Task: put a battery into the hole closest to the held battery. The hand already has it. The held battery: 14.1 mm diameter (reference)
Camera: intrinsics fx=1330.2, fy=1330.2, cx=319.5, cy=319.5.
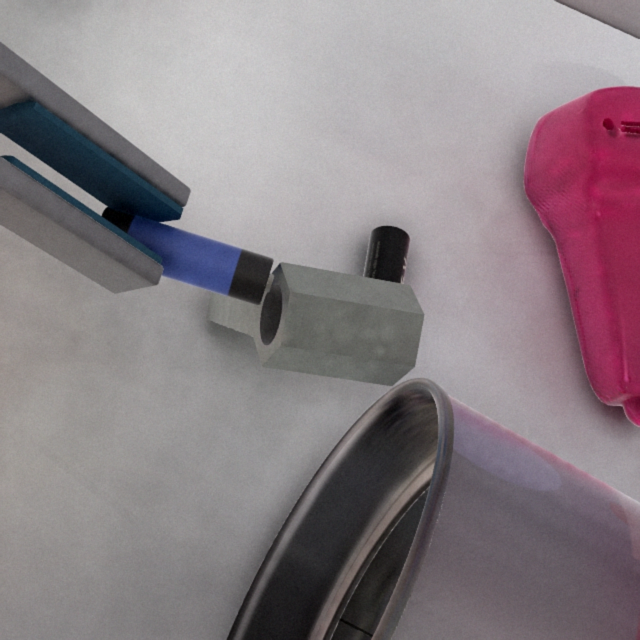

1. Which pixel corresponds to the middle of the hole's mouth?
x=270, y=314
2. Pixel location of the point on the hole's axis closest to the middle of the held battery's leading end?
x=266, y=313
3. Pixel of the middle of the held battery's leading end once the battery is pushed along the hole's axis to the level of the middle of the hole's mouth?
x=276, y=284
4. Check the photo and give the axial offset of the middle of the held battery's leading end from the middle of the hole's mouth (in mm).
1.5
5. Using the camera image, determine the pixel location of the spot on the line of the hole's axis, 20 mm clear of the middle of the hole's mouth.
x=203, y=303
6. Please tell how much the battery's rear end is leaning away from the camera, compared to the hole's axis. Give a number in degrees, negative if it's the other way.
18
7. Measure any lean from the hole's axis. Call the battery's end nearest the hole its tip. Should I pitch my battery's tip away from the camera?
Yes.
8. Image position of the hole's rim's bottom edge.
x=265, y=345
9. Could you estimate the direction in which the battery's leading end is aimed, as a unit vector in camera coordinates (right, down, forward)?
[0.95, 0.30, 0.04]
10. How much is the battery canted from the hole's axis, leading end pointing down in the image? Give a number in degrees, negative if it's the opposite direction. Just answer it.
8
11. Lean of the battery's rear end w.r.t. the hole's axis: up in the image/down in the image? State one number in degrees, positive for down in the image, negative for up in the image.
-8
